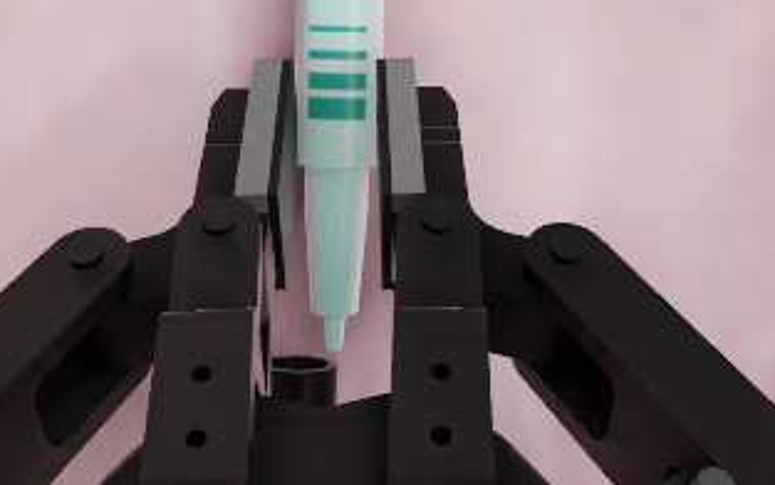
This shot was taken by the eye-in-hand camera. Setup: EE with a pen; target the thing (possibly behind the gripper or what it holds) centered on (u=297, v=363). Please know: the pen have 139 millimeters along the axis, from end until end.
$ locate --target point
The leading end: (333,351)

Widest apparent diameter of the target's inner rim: 61 px
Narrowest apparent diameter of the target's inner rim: 14 px
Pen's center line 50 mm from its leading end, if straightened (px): (341,94)

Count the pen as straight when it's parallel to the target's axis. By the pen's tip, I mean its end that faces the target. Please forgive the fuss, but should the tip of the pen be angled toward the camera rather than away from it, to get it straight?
Yes
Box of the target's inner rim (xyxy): [267, 356, 328, 370]
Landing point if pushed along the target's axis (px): (333,369)

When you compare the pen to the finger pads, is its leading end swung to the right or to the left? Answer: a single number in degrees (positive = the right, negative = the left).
-2
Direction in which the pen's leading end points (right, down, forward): [-0.02, 0.99, 0.11]

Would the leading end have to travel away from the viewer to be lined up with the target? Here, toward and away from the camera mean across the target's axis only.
Yes
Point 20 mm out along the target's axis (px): (300,263)
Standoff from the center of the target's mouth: 3.6 mm
